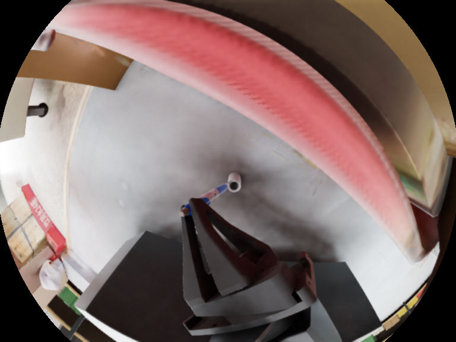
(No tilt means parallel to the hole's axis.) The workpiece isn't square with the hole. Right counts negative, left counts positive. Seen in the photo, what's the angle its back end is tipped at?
12°
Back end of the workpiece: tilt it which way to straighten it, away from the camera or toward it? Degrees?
Away from the camera, 9°
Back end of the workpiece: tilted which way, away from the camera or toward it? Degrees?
Toward the camera, 9°
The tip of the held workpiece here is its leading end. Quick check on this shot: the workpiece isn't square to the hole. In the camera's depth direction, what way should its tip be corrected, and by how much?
Toward the camera, 9°
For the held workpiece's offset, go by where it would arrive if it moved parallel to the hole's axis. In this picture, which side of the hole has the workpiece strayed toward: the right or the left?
It has strayed toward the left.
